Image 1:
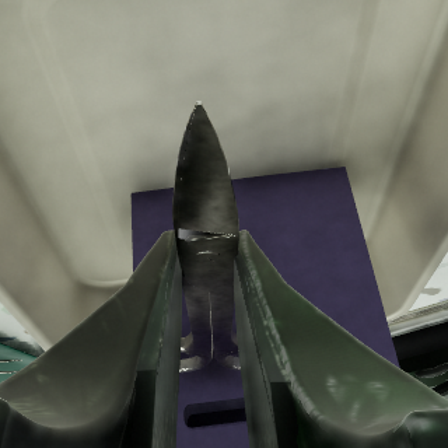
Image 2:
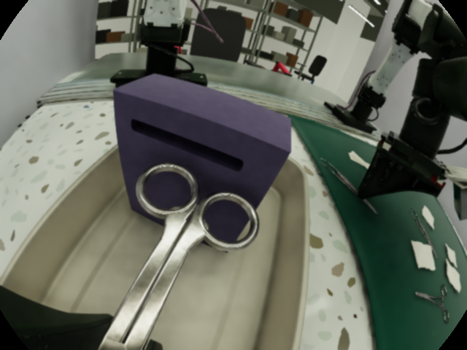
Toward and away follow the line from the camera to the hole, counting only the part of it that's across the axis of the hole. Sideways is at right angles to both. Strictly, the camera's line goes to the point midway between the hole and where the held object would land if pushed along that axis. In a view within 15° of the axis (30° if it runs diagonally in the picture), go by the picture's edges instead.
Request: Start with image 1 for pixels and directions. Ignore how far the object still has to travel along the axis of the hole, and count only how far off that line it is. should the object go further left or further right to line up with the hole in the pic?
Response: further right
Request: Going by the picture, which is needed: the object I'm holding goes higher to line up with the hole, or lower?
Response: lower
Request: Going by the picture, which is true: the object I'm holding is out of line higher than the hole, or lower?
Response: higher
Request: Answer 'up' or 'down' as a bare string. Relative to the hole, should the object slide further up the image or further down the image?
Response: down
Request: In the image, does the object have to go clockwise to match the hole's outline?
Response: No.
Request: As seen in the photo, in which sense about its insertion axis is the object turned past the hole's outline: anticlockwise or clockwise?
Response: clockwise
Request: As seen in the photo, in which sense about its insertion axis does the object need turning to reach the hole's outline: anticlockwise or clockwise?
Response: anticlockwise
